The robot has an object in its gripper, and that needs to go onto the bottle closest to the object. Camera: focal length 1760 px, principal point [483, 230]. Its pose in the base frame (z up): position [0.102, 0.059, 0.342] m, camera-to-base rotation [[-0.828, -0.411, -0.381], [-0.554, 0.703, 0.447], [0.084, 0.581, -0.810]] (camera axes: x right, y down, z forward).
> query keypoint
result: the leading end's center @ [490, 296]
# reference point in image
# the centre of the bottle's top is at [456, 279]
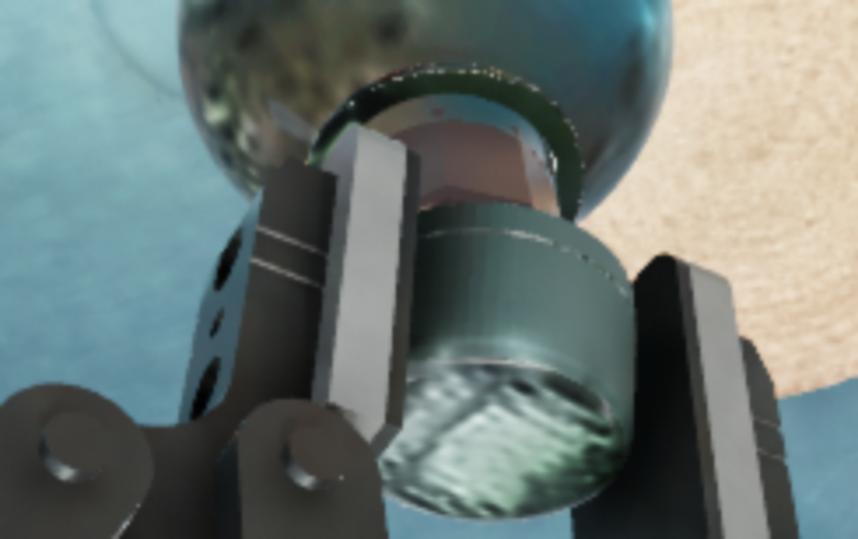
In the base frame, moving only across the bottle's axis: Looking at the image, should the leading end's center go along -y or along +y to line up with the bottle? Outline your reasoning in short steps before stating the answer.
Move right ≈ -3.2 mm, along [-0.77, -0.64, 0.00]
Move farther from the camera ≈ 3.1 mm, along [-0.64, 0.77, 0.00]
y: -3.2 × -0.64 + 3.1 × 0.77 = 4.4 mm
=> +y

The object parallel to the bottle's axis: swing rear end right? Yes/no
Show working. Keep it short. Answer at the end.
Leading end at [490, 296]
10 mm back along its center line: [483, 375]
If it were straight, that would be at [499, 359]
The difference has a component of 17.2 px left
At about 10.3 px/mm, that's 17.2 / 10.3 = 1.7 mm
Its rear end leans asin(1.7 / 10) = 10° that way, so its leading end points right
=> Yes

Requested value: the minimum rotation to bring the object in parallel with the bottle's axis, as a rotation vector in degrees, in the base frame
[16, 0, 0]

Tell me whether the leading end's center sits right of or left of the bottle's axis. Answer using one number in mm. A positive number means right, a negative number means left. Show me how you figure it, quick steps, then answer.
Leading end at [490, 296], bottle at [456, 279]
Gap along the axis ≈ 7.6 mm
Pushed straight on, it lands at [483, 251]
Its miss has a component of 30.3 px right
Scale that way ≈ 9.5 px/mm
Offset = 30.3 / 9.5 = 3.2 mm
=> 3.2

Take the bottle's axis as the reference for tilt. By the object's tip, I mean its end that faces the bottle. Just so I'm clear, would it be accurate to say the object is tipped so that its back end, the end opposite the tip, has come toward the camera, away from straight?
No

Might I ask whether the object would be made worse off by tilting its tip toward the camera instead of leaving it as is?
Yes

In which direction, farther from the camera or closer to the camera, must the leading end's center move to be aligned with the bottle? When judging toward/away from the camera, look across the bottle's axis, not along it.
Farther

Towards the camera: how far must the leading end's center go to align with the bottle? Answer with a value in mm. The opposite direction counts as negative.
-3.1

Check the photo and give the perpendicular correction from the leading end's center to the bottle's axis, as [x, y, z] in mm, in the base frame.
[0.5, 4.5, 0.0]

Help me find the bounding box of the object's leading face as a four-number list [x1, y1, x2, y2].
[346, 199, 634, 381]

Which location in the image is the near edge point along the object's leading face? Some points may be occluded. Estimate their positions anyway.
[472, 199]

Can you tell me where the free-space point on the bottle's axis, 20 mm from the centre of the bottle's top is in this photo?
[471, 404]

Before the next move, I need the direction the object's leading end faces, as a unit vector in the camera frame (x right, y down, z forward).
[0.06, -0.75, 0.66]
